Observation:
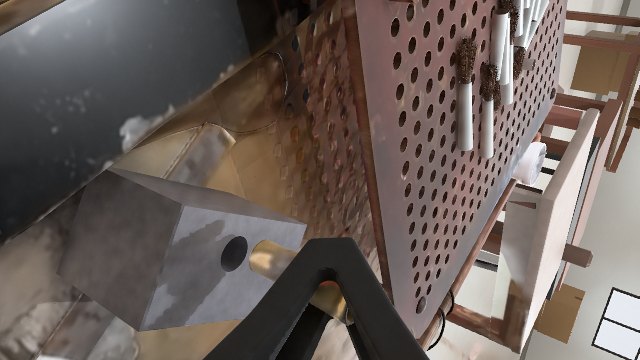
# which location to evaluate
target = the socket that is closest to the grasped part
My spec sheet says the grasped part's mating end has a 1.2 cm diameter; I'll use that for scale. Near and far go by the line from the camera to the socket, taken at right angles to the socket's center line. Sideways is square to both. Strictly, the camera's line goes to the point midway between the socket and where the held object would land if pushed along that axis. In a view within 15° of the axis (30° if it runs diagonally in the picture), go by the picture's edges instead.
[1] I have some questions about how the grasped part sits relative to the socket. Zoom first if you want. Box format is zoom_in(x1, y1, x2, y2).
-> zoom_in(190, 160, 370, 340)
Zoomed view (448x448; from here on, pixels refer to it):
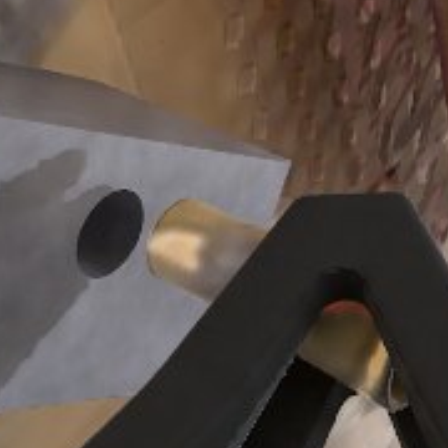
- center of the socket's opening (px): [110, 234]
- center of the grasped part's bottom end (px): [172, 236]
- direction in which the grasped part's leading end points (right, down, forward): [-0.81, -0.30, 0.51]
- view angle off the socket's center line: 53°
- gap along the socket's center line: 10 mm
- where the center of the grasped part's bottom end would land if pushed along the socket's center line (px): [115, 208]
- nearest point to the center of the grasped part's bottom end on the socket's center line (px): [167, 262]
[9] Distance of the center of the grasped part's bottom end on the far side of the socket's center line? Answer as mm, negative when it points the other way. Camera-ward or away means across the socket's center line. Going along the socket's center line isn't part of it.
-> -2
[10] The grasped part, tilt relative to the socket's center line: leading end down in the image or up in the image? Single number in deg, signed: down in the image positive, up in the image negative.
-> -1
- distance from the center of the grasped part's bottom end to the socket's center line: 4 mm
